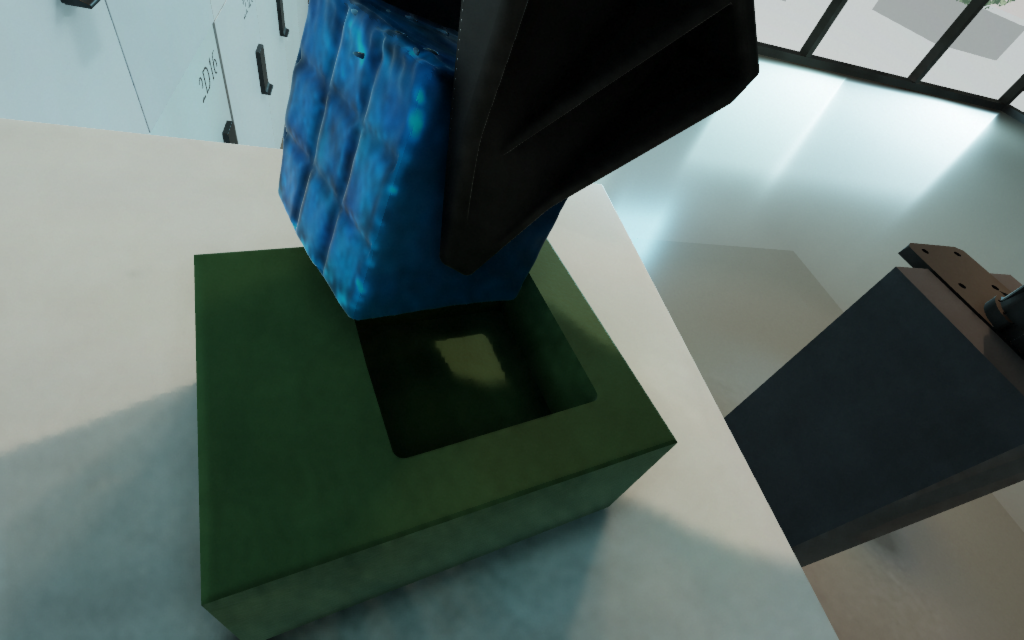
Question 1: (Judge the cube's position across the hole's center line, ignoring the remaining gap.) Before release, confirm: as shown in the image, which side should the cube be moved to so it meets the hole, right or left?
Right

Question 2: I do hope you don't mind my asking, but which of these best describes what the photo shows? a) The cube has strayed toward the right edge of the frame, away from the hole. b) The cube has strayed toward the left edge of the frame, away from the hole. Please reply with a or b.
b

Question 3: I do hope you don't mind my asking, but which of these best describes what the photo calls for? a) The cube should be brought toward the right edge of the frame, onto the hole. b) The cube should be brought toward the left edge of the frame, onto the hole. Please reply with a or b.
a

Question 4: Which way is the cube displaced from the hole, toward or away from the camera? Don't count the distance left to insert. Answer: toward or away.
away

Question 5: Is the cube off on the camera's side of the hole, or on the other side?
the other side

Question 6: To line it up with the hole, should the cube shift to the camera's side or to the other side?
the camera's side

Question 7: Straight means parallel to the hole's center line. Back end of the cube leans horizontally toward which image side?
Right

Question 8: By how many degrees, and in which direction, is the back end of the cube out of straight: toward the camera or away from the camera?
13°, away from the camera

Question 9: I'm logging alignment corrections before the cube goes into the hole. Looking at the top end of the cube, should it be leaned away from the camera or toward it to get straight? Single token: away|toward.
toward

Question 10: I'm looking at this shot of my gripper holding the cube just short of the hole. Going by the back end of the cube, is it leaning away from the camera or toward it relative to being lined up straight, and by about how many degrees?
Away from the camera, 13°

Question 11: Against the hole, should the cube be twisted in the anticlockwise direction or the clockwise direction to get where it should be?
clockwise

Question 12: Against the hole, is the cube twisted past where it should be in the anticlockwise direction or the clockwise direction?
anticlockwise

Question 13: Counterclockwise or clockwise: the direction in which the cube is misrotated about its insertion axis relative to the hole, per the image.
counterclockwise
